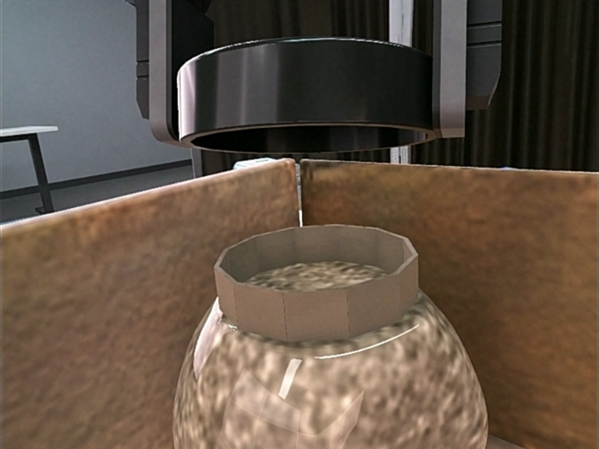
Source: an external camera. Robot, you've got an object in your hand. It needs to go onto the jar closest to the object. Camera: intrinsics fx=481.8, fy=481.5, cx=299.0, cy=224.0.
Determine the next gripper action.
Swing the object's tail end 3° to the left and 13° nearer to the camera, pivoting on its leading end. Move the object 7.6 mm further from the camera. Then guide it straight on.
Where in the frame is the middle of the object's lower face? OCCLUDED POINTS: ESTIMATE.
(309, 142)
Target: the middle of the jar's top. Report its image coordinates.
(315, 251)
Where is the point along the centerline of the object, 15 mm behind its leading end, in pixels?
(307, 84)
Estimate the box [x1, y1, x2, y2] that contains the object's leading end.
[180, 123, 439, 153]
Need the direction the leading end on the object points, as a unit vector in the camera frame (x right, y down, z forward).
[0.02, 1.00, 0.06]
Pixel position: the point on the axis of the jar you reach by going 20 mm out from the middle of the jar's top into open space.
(310, 184)
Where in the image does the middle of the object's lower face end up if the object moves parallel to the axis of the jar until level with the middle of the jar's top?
(317, 260)
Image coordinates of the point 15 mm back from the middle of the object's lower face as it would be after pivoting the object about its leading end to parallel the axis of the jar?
(304, 82)
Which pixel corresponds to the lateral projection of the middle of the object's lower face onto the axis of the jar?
(306, 139)
